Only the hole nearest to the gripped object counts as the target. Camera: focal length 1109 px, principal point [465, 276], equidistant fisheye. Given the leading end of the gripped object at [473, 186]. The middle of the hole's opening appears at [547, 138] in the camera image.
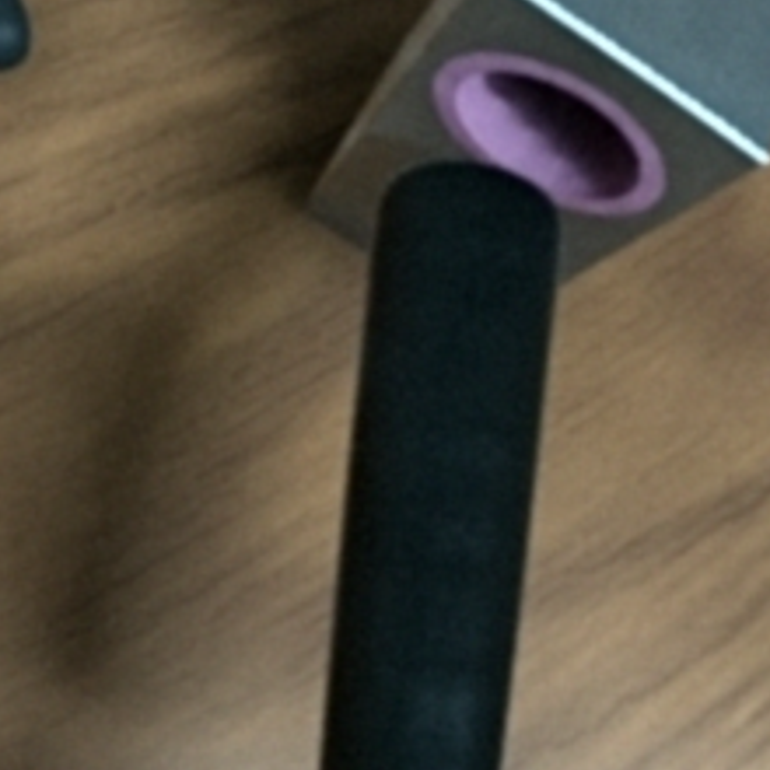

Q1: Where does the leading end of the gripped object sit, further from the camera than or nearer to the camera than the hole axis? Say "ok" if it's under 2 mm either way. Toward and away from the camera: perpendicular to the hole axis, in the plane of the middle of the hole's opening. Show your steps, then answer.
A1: Leading end at [473, 186], hole at [547, 138]
Gap along the axis ≈ 7.7 mm
Pushed straight in, it lands at [503, 131]
Its miss has a component of 13.7 px further from the camera
Scale that way ≈ 5.23 px/mm
Offset = 13.7 / 5.23 = 2.6 mm
Answer: further

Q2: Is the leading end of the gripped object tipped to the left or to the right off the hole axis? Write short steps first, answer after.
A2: Leading end at [473, 186]
50 mm back along its center line: [417, 685]
If it were straight, that would be at [242, 633]
The difference has a component of 179.7 px to the right
At about 11.5 px/mm, that's 179.7 / 11.5 = 15.6 mm
Its back end leans asin(15.6 / 50) = 18° that way, so its leading end points to the left
Answer: left

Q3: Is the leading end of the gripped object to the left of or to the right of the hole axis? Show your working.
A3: Leading end at [473, 186], hole at [547, 138]
Gap along the axis ≈ 7.7 mm
Pushed straight in, it lands at [503, 131]
Its miss has a component of 43.1 px to the left
Scale that way ≈ 9.52 px/mm
Offset = 43.1 / 9.52 = 4.5 mm
Answer: left

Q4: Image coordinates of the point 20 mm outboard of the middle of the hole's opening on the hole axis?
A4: [470, 295]

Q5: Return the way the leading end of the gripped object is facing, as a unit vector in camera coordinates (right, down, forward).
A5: [0.10, -0.89, 0.44]

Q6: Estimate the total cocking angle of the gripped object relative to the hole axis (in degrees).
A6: 18°
